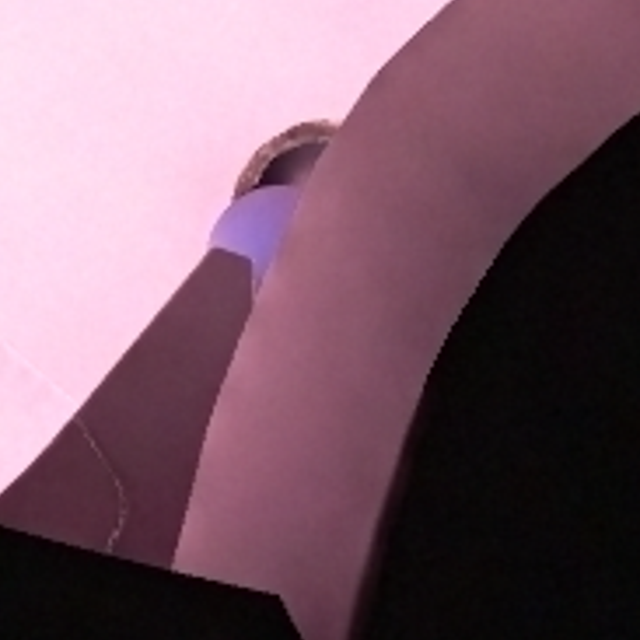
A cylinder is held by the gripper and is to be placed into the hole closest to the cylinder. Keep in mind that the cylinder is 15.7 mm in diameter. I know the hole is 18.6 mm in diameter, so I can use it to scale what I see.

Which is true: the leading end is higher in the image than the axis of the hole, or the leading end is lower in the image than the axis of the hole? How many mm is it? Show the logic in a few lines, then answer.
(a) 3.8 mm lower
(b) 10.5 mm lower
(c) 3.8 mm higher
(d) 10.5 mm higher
Leading end at [277, 255], hole at [326, 219]
Gap along the axis ≈ 8.6 mm
Pushed straight in, it lands at [276, 253]
Its miss has a component of 34.1 px toward the bottom of the picture
Scale that way ≈ 8.98 px/mm
Offset = 34.1 / 8.98 = 3.8 mm
Answer: a
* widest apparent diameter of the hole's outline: 166 px
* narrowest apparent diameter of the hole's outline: 158 px
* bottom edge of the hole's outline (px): [325, 304]
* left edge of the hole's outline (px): [245, 219]
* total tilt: 17°
